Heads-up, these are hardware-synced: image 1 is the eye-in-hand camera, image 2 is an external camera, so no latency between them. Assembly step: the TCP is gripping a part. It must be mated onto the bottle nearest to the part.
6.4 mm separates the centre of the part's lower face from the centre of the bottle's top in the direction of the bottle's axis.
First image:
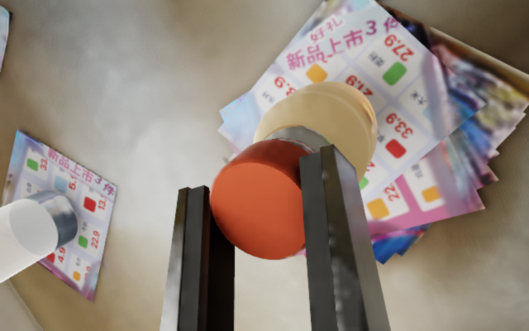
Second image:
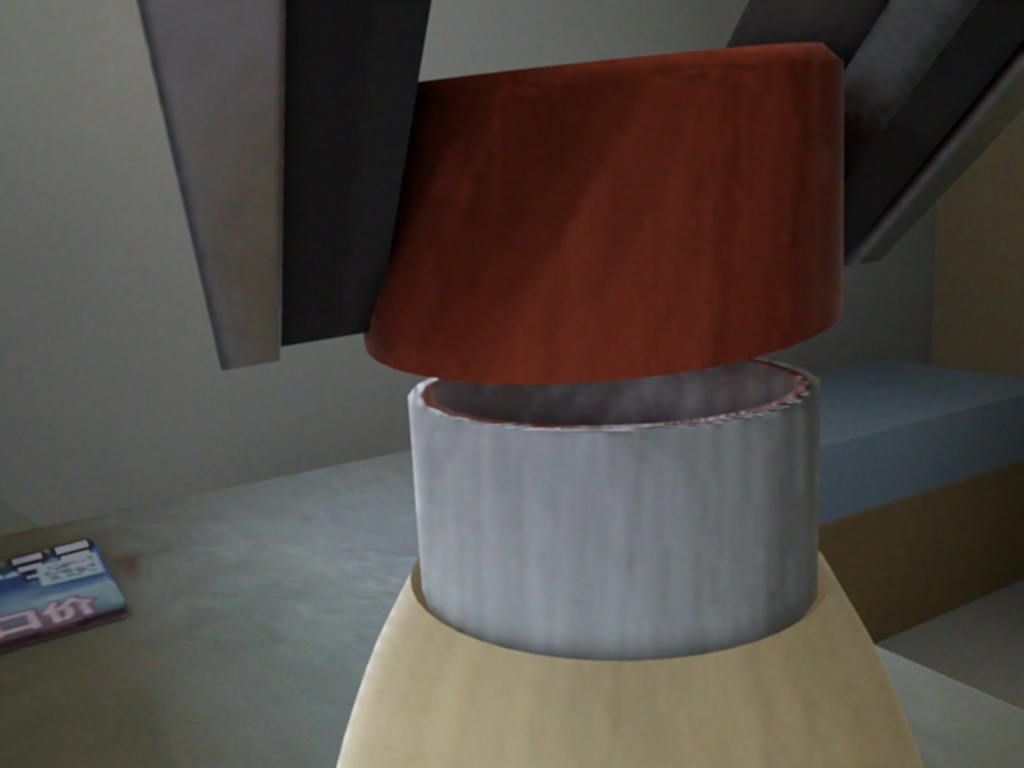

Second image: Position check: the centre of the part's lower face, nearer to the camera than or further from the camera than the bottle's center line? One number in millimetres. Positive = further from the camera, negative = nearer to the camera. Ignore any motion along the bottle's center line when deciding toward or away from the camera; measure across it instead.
-2

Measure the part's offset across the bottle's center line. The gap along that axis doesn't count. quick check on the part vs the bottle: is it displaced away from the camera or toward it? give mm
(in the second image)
toward the camera, 2 mm

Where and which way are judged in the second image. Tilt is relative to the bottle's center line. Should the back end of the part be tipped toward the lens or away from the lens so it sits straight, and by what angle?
Away from the lens, 6°

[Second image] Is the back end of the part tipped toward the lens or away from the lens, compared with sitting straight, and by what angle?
Toward the lens, 6°

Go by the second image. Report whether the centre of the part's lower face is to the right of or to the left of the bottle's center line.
left

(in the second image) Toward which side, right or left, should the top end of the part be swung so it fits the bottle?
right

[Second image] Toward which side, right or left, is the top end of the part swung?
left
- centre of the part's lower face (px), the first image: [278, 188]
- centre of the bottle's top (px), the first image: [285, 179]
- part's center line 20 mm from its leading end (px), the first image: [258, 212]
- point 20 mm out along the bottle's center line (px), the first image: [270, 197]
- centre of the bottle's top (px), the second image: [610, 382]
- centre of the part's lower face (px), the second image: [597, 314]
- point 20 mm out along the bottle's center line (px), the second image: [604, 152]
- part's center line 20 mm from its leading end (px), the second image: [578, 70]
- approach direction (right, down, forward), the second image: [0.05, 0.98, 0.19]
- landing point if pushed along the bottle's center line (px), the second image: [599, 386]
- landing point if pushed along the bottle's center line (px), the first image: [282, 183]
